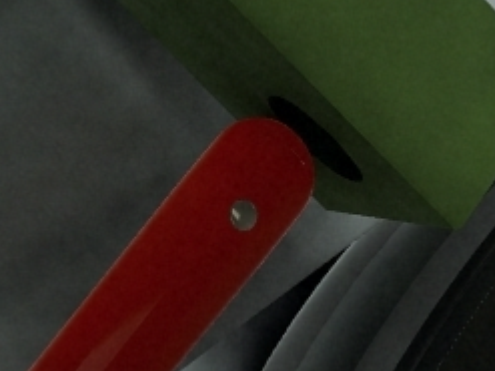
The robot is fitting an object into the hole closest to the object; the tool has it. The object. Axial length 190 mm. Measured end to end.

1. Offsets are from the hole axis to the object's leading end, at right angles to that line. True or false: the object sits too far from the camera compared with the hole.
True

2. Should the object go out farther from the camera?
No

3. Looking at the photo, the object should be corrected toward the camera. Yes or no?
Yes

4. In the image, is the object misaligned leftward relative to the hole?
Yes

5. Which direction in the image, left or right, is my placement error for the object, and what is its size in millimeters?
Left, 3 mm

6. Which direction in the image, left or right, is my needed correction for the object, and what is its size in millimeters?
Right, 3 mm
